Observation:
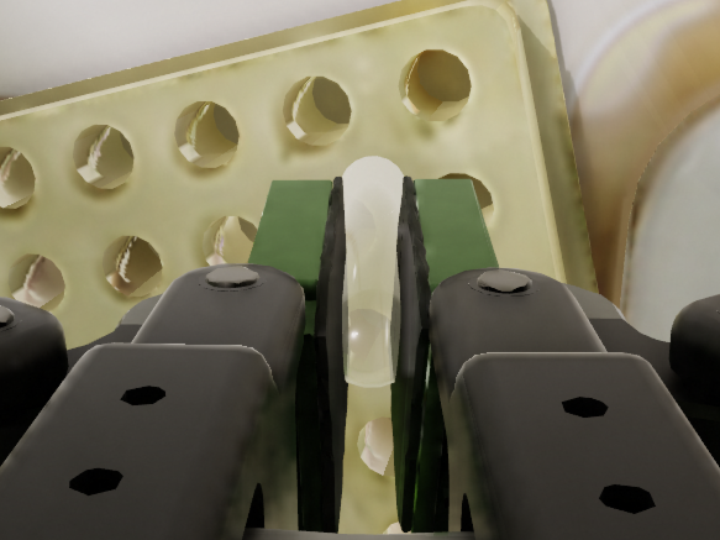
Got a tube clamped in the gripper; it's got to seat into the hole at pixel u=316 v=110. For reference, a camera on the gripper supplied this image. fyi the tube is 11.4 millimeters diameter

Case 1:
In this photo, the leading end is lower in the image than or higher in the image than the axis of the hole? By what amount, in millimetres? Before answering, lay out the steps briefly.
Leading end at [373, 187], hole at [316, 110]
Gap along the axis ≈ 3.6 mm
Pushed straight in, it lands at [376, 182]
Its miss has a component of 68.8 px down in the image
Scale that way ≈ 5.63 px/mm
Offset = 68.8 / 5.63 = 12.2 mm
Answer: 12.2 mm lower

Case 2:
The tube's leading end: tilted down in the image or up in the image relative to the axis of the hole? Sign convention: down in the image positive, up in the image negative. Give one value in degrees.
0

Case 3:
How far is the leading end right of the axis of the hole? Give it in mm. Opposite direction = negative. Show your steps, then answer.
Leading end at [373, 187], hole at [316, 110]
Gap along the axis ≈ 3.6 mm
Pushed straight in, it lands at [376, 182]
Its miss has a component of 60.6 px right
Scale that way ≈ 5.61 px/mm
Offset = 60.6 / 5.61 = 10.8 mm
Answer: +10.8

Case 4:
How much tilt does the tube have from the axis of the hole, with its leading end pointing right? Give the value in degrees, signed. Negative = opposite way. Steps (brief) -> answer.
Leading end at [373, 187]
50 mm back along its center line: [371, 286]
If it were straight, that would be at [296, 280]
The difference has a component of 73.1 px right
At about 7.73 px/mm, that's 73.1 / 7.73 = 9.5 mm
Its rear end leans asin(9.5 / 50) = 11° that way, so its leading end points left
Answer: -11

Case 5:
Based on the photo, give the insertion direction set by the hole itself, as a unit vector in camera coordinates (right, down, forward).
[0.24, -0.26, 0.94]

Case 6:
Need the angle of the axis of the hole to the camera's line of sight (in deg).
17

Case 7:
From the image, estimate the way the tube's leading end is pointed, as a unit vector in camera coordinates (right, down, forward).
[0.05, -0.27, 0.96]

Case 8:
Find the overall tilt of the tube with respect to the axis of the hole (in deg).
11
